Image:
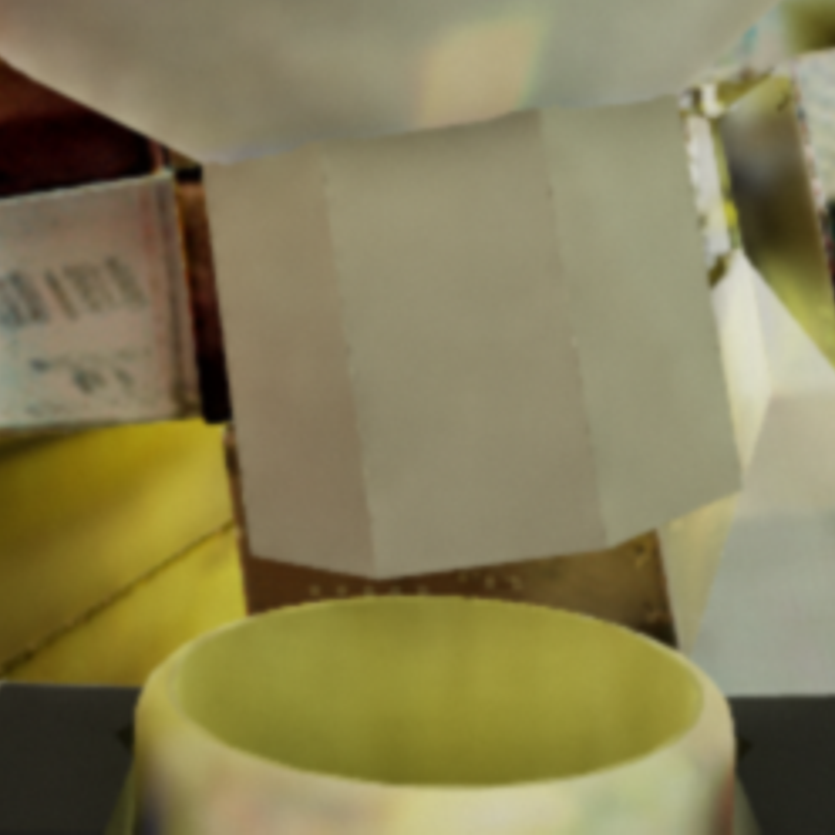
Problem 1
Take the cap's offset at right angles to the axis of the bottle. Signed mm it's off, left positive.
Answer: 5.0 mm
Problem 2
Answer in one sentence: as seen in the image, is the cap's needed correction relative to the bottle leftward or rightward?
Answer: Its needed correction is rightward.
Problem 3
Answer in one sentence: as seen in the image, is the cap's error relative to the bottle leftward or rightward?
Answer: Its error is leftward.
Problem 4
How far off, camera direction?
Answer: 2.8 mm too far from the camera.
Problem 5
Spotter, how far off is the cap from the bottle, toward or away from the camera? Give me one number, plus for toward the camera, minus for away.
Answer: -2.8 mm
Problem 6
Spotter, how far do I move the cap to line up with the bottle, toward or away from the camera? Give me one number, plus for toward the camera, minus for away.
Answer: +2.8 mm
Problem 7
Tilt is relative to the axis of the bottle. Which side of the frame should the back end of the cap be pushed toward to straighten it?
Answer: Right
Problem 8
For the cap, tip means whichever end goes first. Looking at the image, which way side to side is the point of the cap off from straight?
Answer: Right
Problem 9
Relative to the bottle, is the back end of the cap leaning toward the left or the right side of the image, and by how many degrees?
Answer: Toward the left side, 10 degrees
